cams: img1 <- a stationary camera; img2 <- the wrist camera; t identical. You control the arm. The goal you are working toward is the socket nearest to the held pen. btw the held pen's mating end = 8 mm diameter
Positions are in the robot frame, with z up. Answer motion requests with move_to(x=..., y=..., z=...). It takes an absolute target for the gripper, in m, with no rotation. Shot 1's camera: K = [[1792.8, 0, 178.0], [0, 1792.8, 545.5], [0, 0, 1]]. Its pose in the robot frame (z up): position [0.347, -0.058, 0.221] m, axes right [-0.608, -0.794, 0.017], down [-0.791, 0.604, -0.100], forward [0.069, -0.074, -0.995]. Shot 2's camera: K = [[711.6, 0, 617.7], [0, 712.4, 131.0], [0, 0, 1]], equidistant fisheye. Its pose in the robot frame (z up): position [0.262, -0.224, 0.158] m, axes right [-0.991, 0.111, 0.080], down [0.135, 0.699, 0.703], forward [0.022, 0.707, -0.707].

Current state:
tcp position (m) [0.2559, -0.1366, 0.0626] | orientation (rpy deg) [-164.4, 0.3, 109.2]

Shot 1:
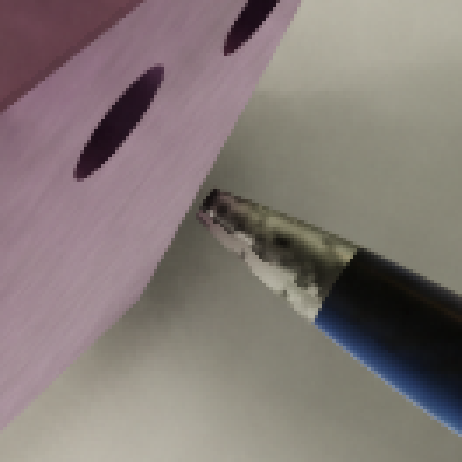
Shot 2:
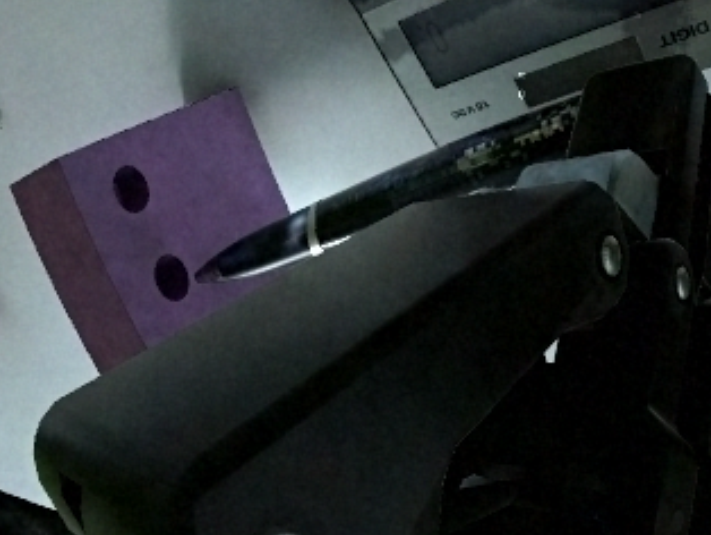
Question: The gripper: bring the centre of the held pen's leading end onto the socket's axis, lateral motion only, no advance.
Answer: move_to(x=0.2562, y=-0.1378, z=0.0610)
